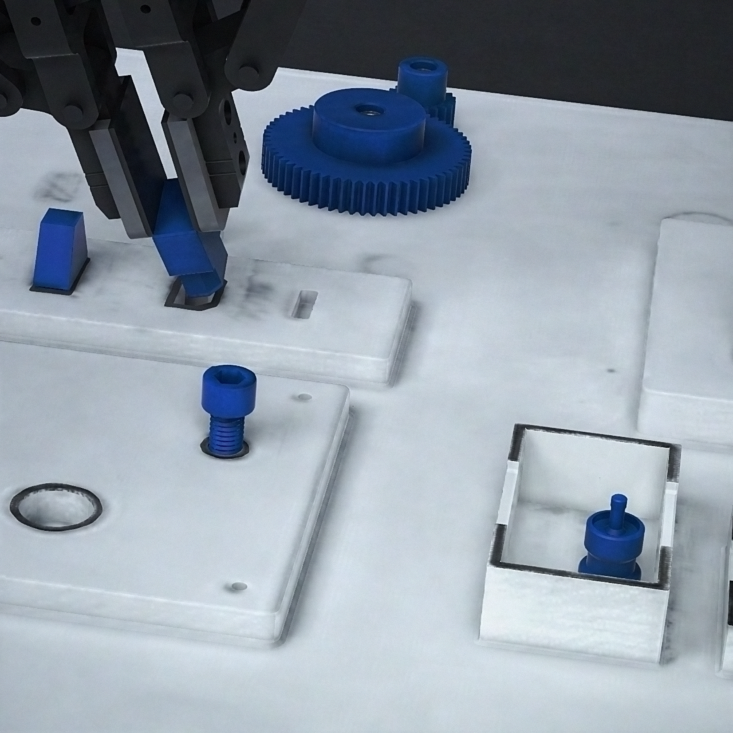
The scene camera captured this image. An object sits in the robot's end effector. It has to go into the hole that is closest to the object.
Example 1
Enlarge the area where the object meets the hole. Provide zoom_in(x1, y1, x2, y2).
zoom_in(90, 160, 290, 360)
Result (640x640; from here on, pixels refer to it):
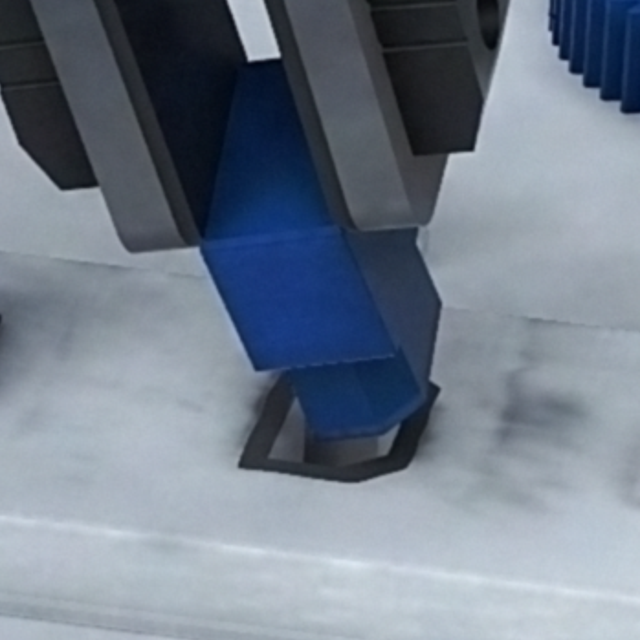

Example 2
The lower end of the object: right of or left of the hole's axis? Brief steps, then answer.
Leading end at [382, 358], hole at [343, 417]
Gap along the axis ≈ 7.3 mm
Pushed straight in, it lands at [378, 437]
Its miss has a component of 35.9 px right
Scale that way ≈ 12.16 px/mm
Offset = 35.9 / 12.16 = 3.0 mm
Answer: right

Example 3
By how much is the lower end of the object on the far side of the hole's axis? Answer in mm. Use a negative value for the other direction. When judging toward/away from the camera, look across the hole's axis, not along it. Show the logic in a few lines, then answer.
Leading end at [382, 358], hole at [343, 417]
Gap along the axis ≈ 7.3 mm
Pushed straight in, it lands at [378, 437]
Its miss has a component of 18.4 px towards the camera
Scale that way ≈ 5.37 px/mm
Offset = 18.4 / 5.37 = 3.4 mm
Answer: -3.4

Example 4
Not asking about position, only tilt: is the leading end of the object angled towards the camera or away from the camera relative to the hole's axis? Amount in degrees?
away, 20°

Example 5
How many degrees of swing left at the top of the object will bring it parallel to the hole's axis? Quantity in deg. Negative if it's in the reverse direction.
-19
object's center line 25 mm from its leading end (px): [288, 148]
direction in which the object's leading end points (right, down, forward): [0.26, 0.65, 0.72]
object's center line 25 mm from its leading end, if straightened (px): [396, 80]
